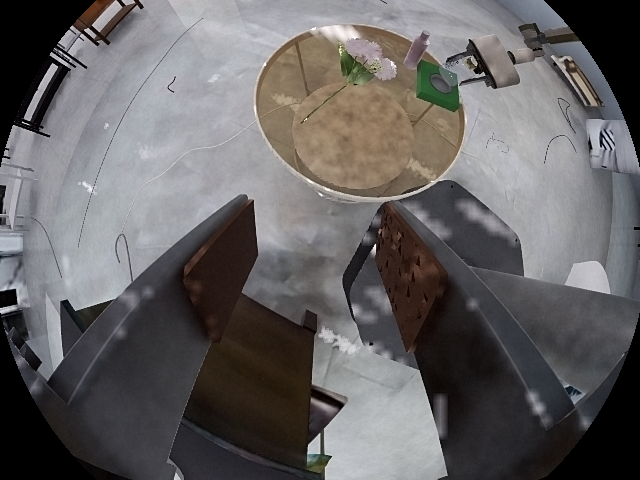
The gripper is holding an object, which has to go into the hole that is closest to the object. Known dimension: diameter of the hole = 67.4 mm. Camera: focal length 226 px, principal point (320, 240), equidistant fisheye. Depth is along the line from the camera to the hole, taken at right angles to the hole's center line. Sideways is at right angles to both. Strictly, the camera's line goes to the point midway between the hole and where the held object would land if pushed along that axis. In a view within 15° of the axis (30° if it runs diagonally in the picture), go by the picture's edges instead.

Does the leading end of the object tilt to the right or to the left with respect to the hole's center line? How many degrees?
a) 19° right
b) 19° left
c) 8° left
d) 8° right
b

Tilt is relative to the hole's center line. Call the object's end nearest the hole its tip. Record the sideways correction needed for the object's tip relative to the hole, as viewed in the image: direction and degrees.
Right, 19°

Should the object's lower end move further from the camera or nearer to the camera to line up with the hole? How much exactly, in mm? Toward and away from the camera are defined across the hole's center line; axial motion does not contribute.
Unclear from this view: probably between 7.0 mm nearer and 13.0 mm further. A closer look or another angle would help.

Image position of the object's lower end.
(446, 76)

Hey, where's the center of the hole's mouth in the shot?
(441, 83)

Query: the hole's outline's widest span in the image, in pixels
24

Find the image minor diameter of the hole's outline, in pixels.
14

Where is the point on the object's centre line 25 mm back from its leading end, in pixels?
(453, 72)

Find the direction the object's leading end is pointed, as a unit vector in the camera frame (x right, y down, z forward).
[-0.40, -0.02, 0.92]

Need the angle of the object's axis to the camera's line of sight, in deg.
68

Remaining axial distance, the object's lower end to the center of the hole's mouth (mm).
Can't tell exactly from this far: about 0 to 59 mm. A closer look would settle it.

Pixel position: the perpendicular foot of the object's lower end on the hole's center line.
(446, 76)

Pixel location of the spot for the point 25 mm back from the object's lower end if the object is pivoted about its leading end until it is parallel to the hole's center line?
(450, 71)

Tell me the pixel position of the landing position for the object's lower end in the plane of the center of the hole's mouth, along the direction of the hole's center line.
(441, 83)
